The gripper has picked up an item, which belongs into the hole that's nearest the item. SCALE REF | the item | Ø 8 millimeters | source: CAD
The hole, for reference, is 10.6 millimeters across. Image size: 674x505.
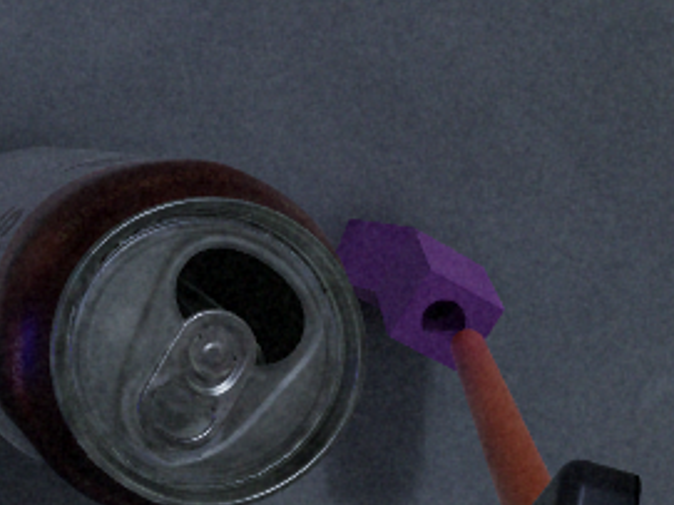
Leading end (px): [468, 346]
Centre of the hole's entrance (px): [443, 321]
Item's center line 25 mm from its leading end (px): [476, 366]
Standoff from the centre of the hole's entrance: 18.1 mm
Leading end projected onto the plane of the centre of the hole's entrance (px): [456, 317]
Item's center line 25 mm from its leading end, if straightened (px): [486, 391]
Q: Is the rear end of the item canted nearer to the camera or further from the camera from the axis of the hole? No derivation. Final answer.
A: Nearer
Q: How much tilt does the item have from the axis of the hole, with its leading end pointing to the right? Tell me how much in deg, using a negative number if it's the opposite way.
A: 0
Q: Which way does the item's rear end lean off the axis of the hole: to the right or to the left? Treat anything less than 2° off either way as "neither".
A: neither
